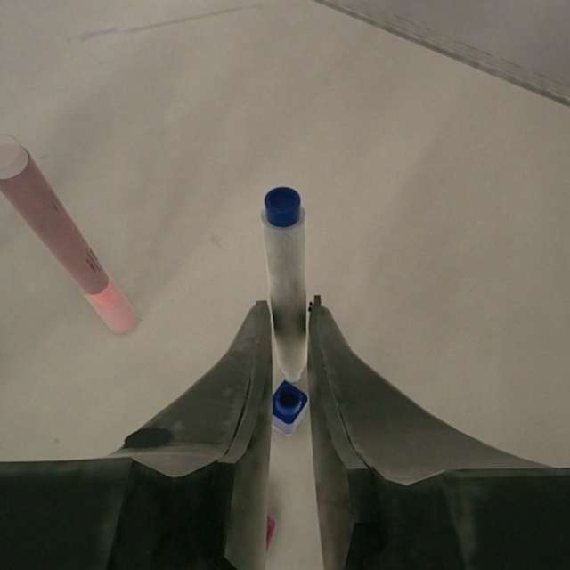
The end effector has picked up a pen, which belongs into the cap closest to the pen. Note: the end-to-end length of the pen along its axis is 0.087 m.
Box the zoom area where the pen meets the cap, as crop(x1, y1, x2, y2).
crop(240, 300, 350, 410)
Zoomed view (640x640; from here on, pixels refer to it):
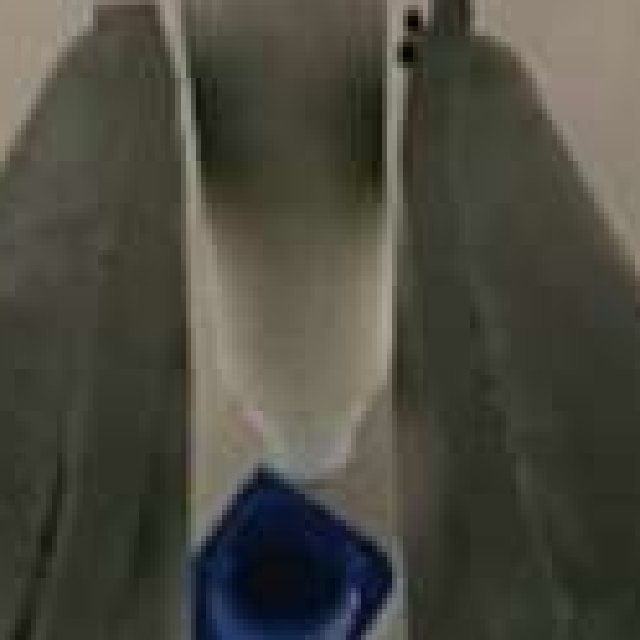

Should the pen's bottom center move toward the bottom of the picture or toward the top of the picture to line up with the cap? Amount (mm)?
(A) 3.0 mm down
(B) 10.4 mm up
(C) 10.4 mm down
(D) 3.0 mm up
A

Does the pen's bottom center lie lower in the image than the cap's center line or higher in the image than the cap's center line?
Higher

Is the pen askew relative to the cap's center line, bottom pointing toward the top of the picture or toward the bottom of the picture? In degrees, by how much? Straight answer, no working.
Down, 10°

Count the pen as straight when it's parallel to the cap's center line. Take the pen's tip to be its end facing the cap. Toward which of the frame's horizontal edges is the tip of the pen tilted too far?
Toward the bottom edge

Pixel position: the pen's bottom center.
(311, 471)

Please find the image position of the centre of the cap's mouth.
(284, 564)

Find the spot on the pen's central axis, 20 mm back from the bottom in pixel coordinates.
(301, 308)

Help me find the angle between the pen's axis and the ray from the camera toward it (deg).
25°

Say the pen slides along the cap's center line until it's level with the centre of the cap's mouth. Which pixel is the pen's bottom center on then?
(307, 515)

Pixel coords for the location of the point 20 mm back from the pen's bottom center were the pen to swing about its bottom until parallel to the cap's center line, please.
(321, 370)
